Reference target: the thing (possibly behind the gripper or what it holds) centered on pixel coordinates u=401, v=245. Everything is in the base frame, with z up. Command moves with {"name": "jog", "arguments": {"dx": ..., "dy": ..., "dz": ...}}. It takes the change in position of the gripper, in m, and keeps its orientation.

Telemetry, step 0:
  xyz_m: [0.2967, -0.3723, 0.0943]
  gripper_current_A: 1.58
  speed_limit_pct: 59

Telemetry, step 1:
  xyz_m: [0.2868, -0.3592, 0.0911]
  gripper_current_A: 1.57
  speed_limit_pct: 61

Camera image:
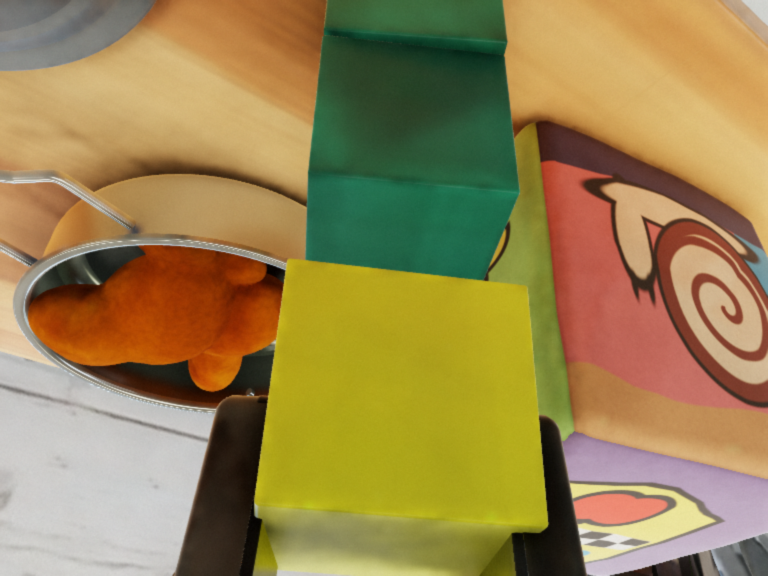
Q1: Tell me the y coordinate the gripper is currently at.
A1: -0.3592

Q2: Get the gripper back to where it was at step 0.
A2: {"name": "jog", "arguments": {"dx": 0.0099, "dy": -0.0131, "dz": 0.0032}}

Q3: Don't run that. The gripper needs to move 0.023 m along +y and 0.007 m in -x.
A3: {"name": "jog", "arguments": {"dx": -0.0070, "dy": 0.0230, "dz": 0.0000}}

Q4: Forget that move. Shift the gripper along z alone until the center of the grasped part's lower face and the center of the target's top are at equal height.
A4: {"name": "jog", "arguments": {"dx": 0.0000, "dy": 0.0000, "dz": -0.0173}}

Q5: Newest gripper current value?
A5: 1.57 A
